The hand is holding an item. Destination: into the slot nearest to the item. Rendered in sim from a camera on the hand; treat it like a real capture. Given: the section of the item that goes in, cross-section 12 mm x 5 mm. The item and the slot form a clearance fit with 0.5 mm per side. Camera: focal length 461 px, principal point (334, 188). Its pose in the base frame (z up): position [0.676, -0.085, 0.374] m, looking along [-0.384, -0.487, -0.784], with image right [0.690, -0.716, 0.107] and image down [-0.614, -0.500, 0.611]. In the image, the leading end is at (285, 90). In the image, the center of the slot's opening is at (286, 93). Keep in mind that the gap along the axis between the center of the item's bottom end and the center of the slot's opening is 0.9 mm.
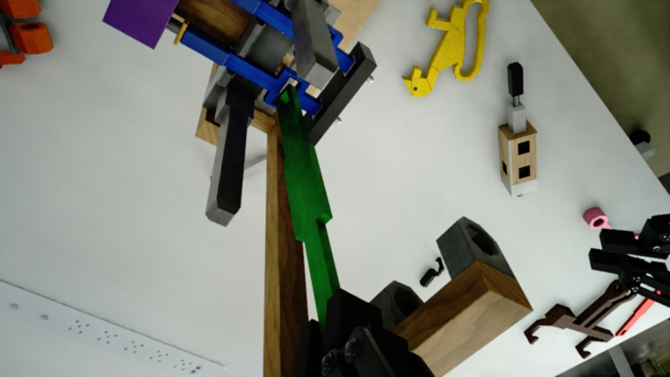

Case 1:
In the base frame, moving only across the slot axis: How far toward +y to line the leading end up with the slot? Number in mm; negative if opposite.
-2.1
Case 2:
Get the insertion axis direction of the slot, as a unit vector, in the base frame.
[0.00, 0.00, -1.00]
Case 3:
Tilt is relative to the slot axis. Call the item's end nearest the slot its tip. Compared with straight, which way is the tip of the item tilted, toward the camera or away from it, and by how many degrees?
Toward the camera, 3.5°
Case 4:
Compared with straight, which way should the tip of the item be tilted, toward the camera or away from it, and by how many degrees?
Away from the camera, 3.5°
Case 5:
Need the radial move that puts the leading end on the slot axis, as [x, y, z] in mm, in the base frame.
[-1.2, -2.1, 0.0]
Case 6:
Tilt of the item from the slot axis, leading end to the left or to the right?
Left
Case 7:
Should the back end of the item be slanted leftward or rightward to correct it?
It should be slanted leftward.
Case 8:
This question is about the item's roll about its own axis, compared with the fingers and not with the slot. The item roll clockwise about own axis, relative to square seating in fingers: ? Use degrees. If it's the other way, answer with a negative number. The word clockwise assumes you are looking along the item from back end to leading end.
6.8
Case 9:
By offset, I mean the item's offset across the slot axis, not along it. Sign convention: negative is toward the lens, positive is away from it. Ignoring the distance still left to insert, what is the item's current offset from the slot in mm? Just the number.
-2.3
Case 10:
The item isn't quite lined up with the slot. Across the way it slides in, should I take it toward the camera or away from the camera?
away
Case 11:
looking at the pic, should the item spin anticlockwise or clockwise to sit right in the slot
anticlockwise
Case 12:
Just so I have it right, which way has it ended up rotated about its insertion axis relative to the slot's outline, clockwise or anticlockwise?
Clockwise
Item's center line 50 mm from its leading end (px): (296, 145)
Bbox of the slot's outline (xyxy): [272, 76, 301, 109]
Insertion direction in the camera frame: [-0.11, -0.61, 0.78]
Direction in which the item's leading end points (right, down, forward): [-0.18, -0.65, 0.74]
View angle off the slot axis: 26.1 degrees
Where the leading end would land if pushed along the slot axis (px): (285, 89)
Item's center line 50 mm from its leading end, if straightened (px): (287, 140)
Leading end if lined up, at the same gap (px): (286, 94)
